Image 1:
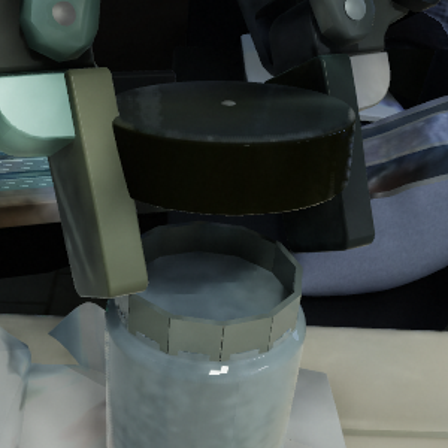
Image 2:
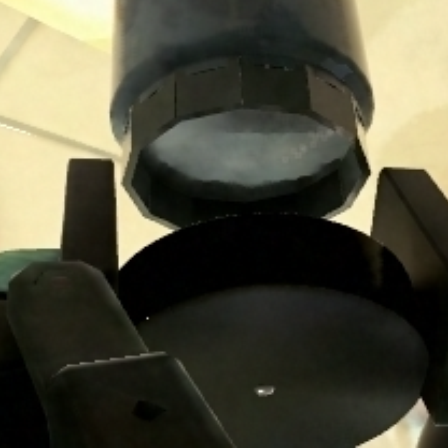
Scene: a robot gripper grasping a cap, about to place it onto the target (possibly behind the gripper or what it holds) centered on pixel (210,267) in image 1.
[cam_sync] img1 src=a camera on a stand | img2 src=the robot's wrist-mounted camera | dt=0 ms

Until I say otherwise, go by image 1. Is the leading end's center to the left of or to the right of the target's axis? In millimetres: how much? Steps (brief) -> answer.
Leading end at (226, 172), target at (210, 267)
Gap along the axis ≈ 21.8 mm
Pushed straight on, it lands at (216, 271)
Its miss has a component of 6.6 px to the right
Scale that way ≈ 4.95 px/mm
Offset = 6.6 / 4.95 = 1.3 mm
So: right, 1.3 mm
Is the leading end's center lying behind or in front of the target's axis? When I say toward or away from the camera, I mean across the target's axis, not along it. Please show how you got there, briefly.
Image 1: leading end at (226, 172), target at (210, 267)
Image 2: leading end at (255, 312), target at (245, 178)
Let g be the gap along the axis, d the offset away from image 1's camera, and s the offset to the right in image 1
s ≈ 1.3 mm
In image 1 it looks 17.5 mm out along the axis: 0.84 g + 0.54 d = 17.5
In image 2 it looks 19.1 mm out along the axis: 0.83 g - 0.42 d + 0.37 s = 19.1
Solving: g = 21.7 mm, d = -1.4 mm
So: in front
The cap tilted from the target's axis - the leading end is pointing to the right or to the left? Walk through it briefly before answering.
Leading end at (226, 172)
10 mm back along its center line: (227, 117)
If it were straight, that would be at (231, 119)
The difference has a component of 3.7 px to the left
At about 5.7 px/mm, that's 3.7 / 5.7 = 0.6 mm
Its tail end leans asin(0.6 / 10) = 3° that way, so its leading end points to the right
So: right
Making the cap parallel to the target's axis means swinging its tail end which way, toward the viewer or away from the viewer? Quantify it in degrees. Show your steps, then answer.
Leading end at (226, 172)
10 mm back along its center line: (227, 117)
If it were straight, that would be at (231, 119)
The difference has a component of 2.7 px away from the viewer
At about 2.1 px/mm, that's 2.7 / 2.1 = 1.3 mm
Its tail end leans asin(1.3 / 10) = 7° that way, so its leading end points toward the viewer
So: toward, 7°
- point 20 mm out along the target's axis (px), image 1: (218, 177)
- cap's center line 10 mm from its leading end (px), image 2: (262, 373)
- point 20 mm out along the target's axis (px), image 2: (254, 294)
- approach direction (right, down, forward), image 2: [0.02, -0.76, 0.65]
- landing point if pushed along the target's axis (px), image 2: (246, 185)
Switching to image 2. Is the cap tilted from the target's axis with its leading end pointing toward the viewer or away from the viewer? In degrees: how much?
away, 8°
